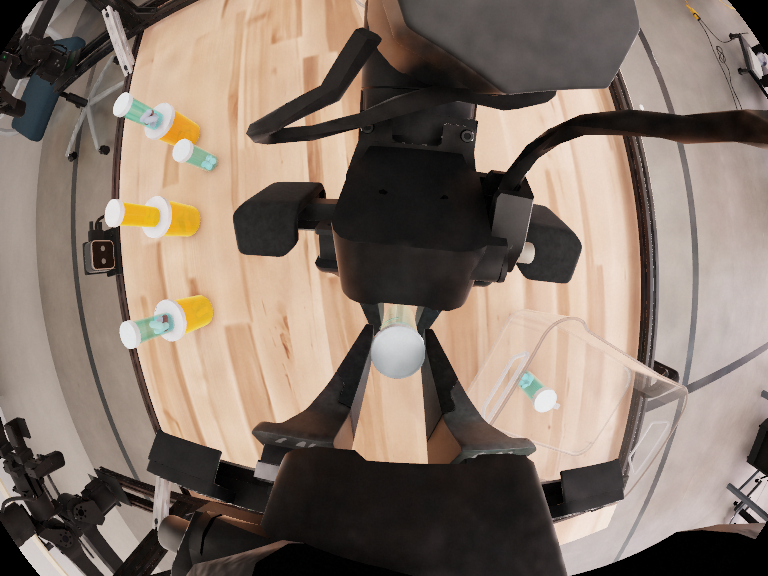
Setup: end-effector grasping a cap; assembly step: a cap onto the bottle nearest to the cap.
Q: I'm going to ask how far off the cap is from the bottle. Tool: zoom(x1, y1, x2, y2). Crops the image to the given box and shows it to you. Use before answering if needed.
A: zoom(340, 290, 450, 400)
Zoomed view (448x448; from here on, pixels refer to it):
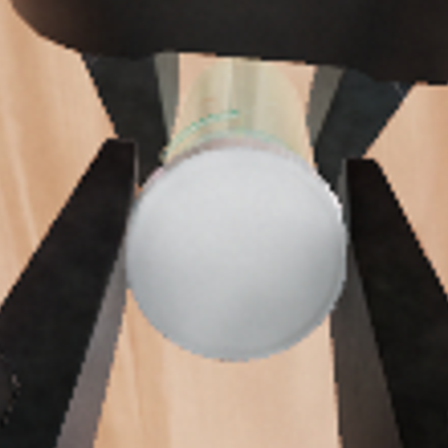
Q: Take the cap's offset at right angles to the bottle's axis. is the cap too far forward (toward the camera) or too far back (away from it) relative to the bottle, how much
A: too far forward, 1.6 mm
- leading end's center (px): (235, 243)
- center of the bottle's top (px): (238, 210)
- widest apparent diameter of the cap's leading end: 219 px
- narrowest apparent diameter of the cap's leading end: 208 px
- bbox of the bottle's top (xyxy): [155, 129, 321, 288]
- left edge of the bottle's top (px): (153, 210)
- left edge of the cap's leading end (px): (126, 242)
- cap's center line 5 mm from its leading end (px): (236, 254)
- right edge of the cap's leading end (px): (344, 242)
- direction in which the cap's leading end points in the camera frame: [0.03, -0.06, 1.00]
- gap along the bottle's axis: 19.4 mm
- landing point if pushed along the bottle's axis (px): (235, 199)
